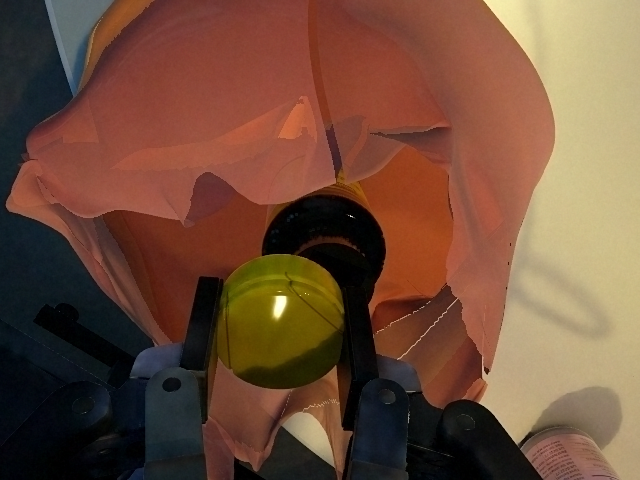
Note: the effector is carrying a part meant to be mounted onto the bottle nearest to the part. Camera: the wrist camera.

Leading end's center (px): (281,307)
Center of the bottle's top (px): (328,285)
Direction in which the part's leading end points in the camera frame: [-0.04, -0.48, 0.88]
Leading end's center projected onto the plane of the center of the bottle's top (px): (282,284)
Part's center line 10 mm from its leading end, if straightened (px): (281,323)
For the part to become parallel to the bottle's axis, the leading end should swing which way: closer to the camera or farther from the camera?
Farther
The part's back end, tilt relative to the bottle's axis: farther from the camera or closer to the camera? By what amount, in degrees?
7° farther
